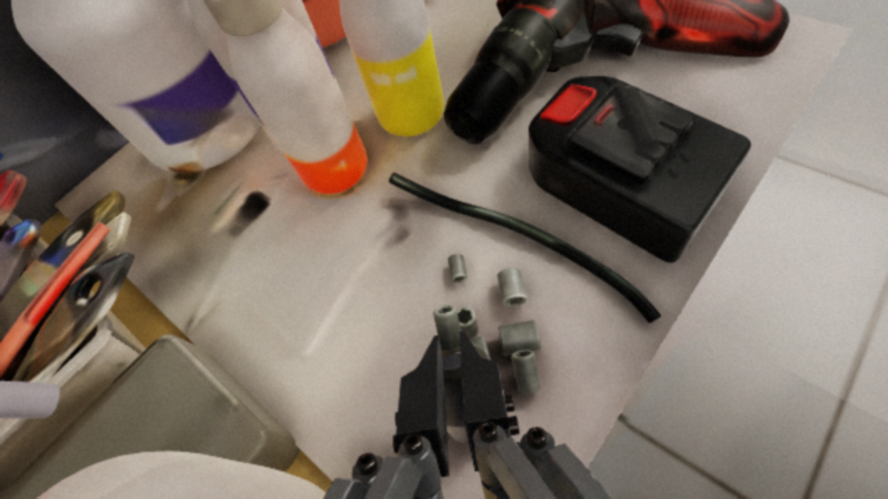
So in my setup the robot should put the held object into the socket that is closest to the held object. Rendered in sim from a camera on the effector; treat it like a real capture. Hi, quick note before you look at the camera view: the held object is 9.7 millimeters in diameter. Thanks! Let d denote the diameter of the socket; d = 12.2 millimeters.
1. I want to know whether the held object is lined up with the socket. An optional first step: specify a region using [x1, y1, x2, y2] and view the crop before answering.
[380, 290, 520, 430]
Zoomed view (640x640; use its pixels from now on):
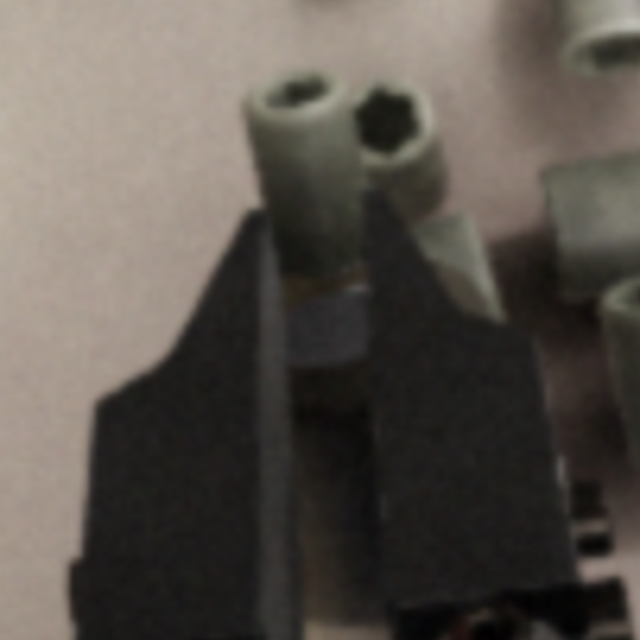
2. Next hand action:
Swing the held object's tail end 2° away from the camera, pivoting on its leading end. Shift the held object 5.5 mm toward the camera. Then guide it straight in.
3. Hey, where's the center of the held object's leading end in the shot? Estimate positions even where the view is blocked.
[327, 253]
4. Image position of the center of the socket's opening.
[341, 326]
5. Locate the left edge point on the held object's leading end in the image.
[274, 264]
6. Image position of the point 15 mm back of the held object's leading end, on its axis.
[296, 106]
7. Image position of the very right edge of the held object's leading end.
[379, 242]
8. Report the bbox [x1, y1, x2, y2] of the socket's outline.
[274, 291, 408, 363]
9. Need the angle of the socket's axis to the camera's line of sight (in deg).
61°
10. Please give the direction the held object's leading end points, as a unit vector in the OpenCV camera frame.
[0.18, 0.93, 0.31]
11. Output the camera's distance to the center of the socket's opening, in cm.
20.0 cm
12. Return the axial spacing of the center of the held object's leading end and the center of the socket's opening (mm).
4.6 mm
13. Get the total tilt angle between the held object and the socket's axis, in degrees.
2°
